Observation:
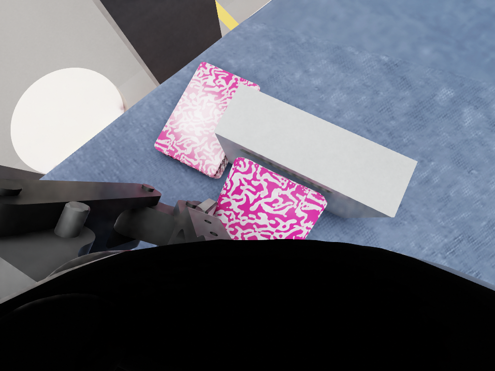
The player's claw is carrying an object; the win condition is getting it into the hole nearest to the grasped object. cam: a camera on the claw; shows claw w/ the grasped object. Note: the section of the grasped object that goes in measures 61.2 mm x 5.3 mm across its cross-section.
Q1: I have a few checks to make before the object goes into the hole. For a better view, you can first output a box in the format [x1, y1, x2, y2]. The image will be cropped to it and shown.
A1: [220, 100, 410, 290]
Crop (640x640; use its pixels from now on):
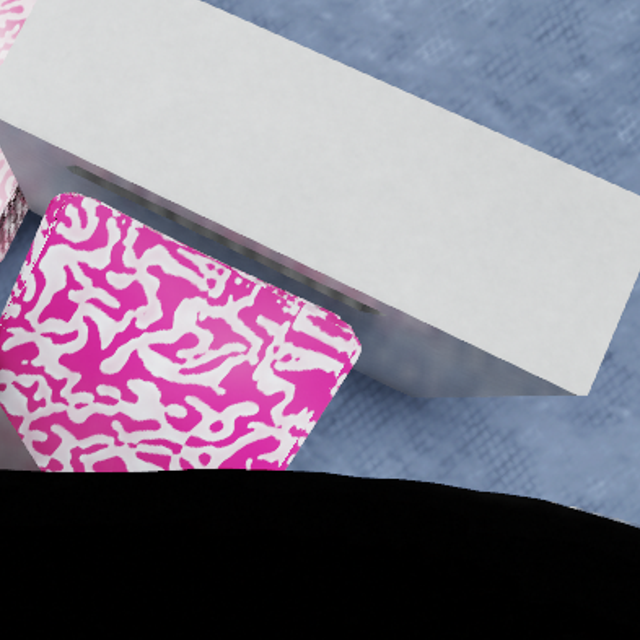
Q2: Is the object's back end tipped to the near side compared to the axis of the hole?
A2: No
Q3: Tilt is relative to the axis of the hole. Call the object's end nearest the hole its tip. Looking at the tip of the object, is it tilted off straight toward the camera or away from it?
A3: Toward
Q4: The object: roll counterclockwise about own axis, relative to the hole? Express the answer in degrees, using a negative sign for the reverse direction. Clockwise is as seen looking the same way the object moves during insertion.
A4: -7
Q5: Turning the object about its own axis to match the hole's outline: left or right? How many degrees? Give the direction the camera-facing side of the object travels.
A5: 7° left
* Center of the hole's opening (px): [220, 239]
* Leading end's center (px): [214, 255]
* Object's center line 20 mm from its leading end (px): [164, 351]
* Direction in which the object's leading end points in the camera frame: [0.42, -0.87, -0.25]
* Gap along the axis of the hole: 2.9 mm
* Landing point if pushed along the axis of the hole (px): [222, 240]
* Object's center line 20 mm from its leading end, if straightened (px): [165, 356]
